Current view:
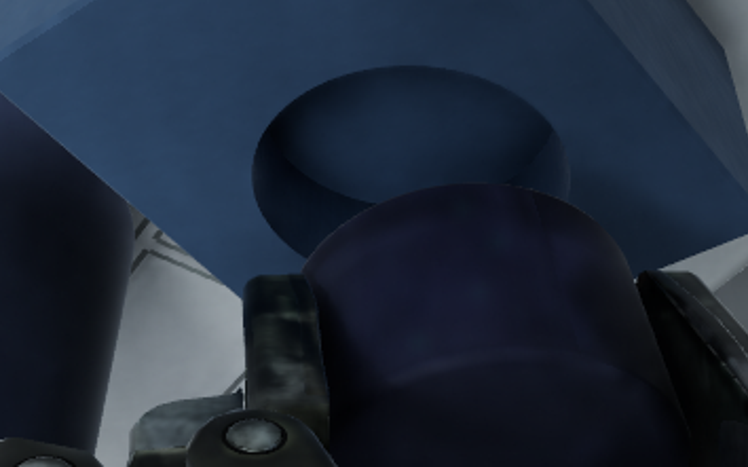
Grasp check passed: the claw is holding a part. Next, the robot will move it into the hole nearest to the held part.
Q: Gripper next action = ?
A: Tilt the part's rear end 7 degrees to the left and 5 degrees away from the viewer, pivoting on its leading end. Shift the part 6.0 mm to the left and 0.9 mm away from the viewer. Then push it straight in.
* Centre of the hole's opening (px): [408, 184]
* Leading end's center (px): [457, 309]
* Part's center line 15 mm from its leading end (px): [477, 403]
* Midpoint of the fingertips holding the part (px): [465, 340]
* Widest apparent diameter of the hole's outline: 318 px
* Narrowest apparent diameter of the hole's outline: 221 px
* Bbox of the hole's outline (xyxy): [251, 66, 570, 287]
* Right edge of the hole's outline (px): [570, 183]
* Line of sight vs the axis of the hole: 46 degrees
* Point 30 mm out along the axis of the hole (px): [409, 362]
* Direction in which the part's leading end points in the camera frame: [0.01, -0.56, 0.83]
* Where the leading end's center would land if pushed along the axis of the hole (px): [452, 179]
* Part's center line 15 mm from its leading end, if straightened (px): [461, 410]
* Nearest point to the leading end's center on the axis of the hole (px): [409, 313]
